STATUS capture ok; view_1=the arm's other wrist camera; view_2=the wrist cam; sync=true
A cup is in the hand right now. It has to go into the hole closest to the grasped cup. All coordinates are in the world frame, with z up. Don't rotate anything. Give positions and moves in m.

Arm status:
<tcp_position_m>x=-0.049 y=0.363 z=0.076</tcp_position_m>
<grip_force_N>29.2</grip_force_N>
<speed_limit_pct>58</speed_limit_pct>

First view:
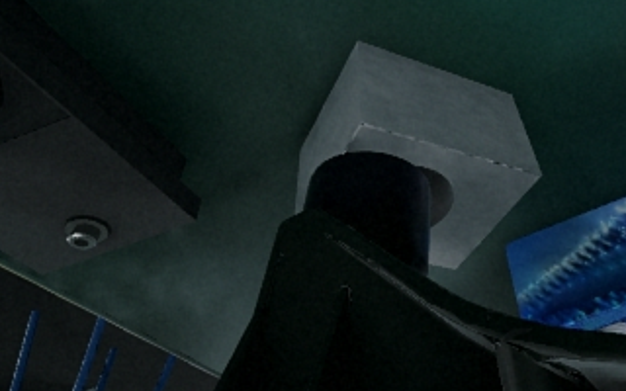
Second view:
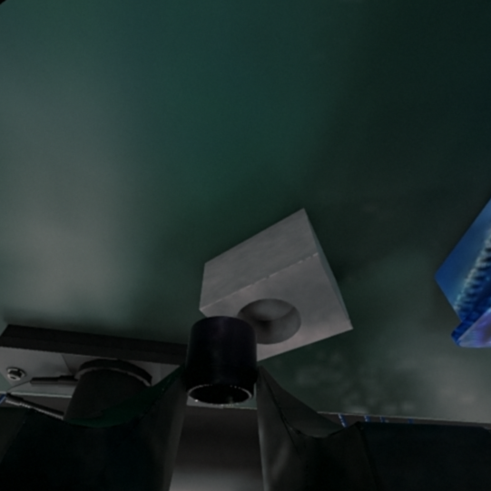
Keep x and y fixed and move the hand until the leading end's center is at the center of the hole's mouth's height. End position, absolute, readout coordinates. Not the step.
x=-0.049 y=0.363 z=0.063

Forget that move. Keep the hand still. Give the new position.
x=-0.049 y=0.363 z=0.076
